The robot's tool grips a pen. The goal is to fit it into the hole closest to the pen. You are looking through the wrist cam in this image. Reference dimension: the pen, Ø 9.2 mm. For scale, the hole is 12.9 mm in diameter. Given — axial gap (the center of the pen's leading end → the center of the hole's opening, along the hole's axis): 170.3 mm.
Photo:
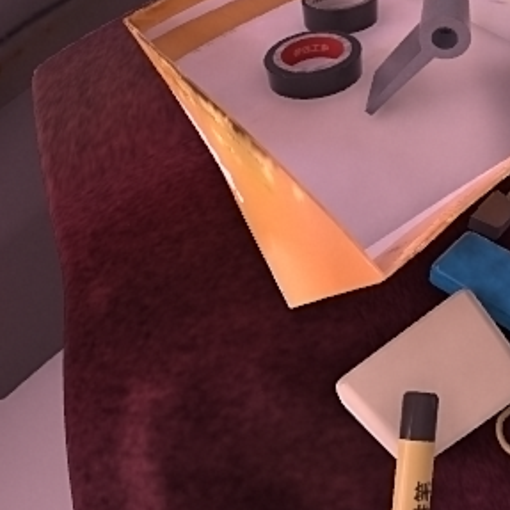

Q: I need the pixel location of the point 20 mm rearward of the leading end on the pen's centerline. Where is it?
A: (414, 471)
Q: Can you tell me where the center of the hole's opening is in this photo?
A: (444, 38)
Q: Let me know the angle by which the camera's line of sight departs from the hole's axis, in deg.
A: 28°
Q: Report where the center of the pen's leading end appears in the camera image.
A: (421, 392)
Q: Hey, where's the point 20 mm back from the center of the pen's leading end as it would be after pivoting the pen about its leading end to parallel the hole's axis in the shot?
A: (414, 471)
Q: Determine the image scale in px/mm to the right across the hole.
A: 2.1
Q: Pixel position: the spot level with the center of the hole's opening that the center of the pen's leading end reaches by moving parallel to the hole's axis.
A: (444, 37)
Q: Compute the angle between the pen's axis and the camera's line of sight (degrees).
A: 87°
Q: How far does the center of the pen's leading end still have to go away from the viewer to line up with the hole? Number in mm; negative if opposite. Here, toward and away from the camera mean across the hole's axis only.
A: 0.4
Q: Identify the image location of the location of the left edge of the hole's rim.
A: (431, 37)
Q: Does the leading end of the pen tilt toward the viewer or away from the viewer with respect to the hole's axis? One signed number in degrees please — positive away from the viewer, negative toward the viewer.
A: -13
